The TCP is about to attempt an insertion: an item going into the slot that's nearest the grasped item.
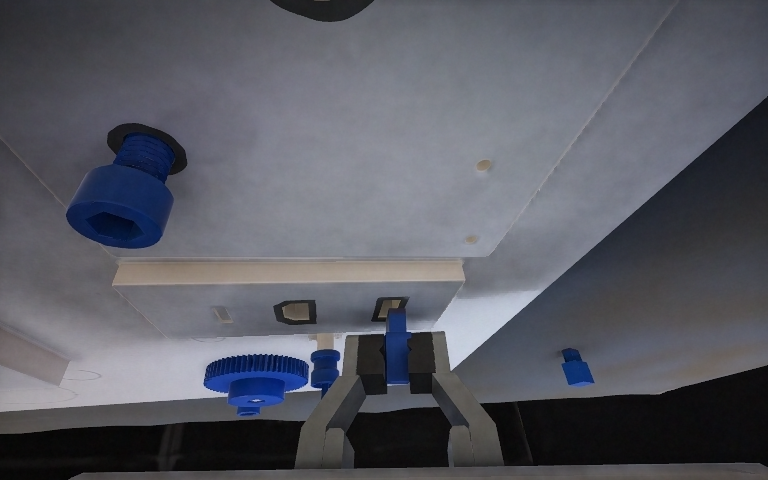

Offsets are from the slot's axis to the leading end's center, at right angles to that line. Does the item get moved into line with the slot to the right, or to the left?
left
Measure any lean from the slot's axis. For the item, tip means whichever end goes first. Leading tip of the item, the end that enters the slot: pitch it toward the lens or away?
Away
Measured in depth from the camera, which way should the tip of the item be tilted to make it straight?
Away from the camera
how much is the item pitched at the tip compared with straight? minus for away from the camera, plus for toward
+5°
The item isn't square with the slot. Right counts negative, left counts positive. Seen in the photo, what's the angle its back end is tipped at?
4°
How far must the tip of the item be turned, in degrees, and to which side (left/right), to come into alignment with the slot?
4 degrees, left
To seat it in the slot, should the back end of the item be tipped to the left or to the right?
right
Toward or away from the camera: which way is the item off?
Away from the camera
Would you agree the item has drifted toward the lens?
No
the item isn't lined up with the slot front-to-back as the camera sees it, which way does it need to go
forward, toward the camera
